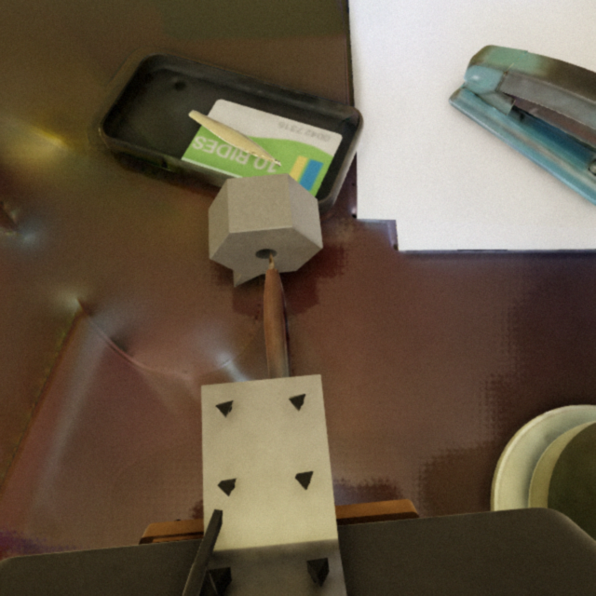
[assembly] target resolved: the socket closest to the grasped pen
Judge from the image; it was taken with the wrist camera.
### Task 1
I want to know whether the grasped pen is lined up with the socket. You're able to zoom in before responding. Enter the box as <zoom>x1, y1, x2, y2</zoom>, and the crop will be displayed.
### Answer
<zoom>210, 220, 310, 320</zoom>
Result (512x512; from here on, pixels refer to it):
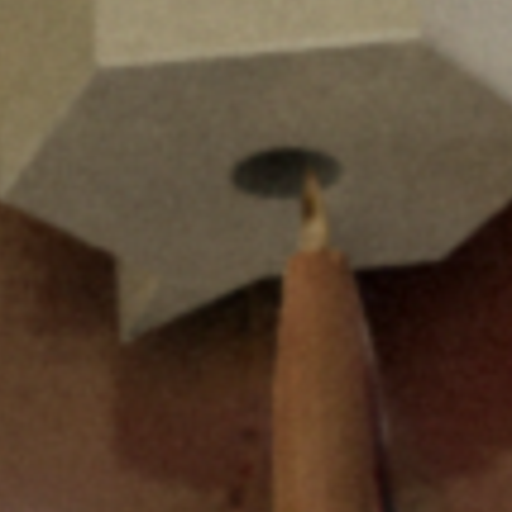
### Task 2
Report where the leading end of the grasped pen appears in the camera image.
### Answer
[310, 170]
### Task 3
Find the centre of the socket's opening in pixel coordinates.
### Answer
[286, 173]
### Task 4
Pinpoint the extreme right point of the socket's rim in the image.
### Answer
[343, 170]
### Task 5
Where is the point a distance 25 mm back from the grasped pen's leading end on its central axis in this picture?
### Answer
[332, 442]
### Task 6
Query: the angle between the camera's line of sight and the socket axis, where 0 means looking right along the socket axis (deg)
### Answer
64°
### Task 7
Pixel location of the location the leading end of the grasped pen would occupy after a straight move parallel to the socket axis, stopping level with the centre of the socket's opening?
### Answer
[308, 140]
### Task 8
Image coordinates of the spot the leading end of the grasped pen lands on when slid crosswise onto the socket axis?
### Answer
[288, 202]
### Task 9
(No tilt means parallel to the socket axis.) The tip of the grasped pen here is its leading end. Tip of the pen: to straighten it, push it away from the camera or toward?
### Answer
Away
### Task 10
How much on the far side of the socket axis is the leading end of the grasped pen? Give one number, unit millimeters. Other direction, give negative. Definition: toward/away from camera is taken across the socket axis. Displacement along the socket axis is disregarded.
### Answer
-6
